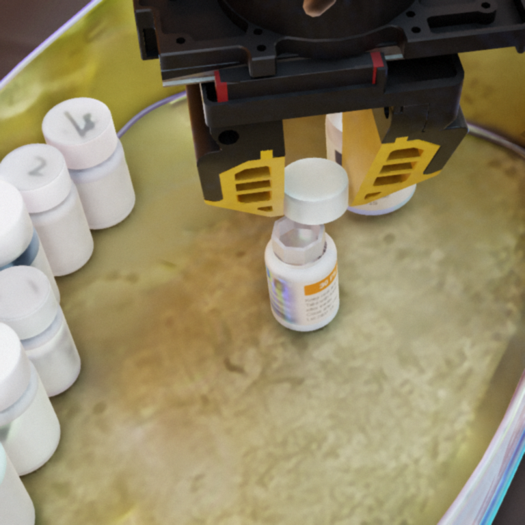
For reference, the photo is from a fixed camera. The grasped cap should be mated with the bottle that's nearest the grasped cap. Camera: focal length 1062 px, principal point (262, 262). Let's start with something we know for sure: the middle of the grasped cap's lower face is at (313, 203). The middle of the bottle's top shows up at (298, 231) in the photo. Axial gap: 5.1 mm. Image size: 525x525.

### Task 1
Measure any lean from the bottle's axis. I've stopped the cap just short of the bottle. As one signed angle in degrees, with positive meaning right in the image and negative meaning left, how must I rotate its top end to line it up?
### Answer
-2°

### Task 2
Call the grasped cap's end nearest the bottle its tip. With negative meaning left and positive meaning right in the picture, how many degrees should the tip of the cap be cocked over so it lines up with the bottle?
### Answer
2°

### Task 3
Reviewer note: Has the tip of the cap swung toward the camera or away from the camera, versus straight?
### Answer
The tip has swung 7° toward the camera.

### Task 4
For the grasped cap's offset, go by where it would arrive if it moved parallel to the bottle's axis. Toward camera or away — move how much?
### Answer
8 mm toward the camera.

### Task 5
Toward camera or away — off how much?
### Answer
8 mm away from the camera.
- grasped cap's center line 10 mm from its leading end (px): (313, 180)
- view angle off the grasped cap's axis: 50°
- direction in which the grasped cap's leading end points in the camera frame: [0.05, 0.73, 0.68]
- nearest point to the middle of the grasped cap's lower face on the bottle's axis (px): (297, 221)
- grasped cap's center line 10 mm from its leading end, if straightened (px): (312, 182)
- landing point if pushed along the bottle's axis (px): (314, 213)
